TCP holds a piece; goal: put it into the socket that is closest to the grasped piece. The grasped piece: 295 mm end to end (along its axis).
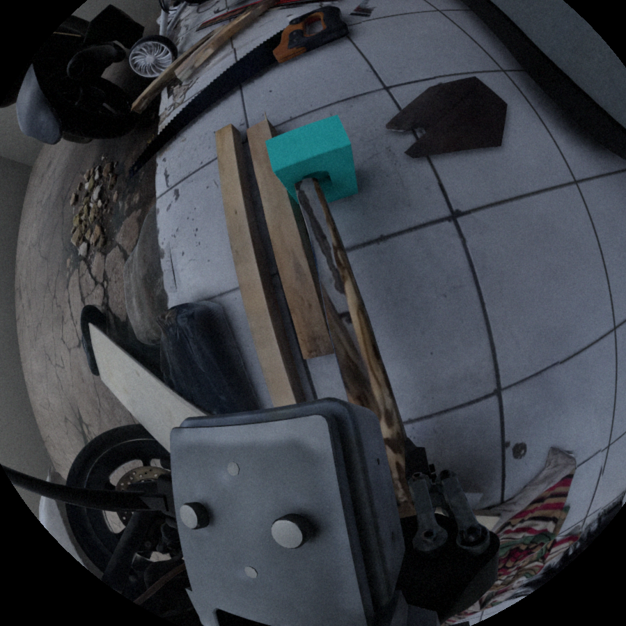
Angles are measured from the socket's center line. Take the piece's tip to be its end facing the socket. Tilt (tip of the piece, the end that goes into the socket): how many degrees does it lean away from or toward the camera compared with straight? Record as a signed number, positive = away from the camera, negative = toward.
11.2°
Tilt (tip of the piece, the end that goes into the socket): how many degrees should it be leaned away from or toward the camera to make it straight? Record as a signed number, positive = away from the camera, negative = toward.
-11.2°
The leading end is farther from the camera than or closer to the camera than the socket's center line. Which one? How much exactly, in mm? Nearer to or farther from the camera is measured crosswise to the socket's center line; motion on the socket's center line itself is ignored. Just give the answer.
farther, 0.5 mm
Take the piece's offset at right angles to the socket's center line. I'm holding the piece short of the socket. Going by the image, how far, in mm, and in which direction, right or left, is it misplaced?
9.4 mm, left
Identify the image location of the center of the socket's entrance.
(317, 181)
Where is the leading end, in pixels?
(309, 189)
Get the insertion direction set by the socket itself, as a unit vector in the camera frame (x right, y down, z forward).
[-0.28, -0.95, 0.12]
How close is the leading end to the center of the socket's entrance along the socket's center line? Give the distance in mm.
4.9 mm
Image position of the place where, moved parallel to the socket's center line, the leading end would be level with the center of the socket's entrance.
(308, 185)
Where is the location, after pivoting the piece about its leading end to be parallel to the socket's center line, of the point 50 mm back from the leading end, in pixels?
(324, 239)
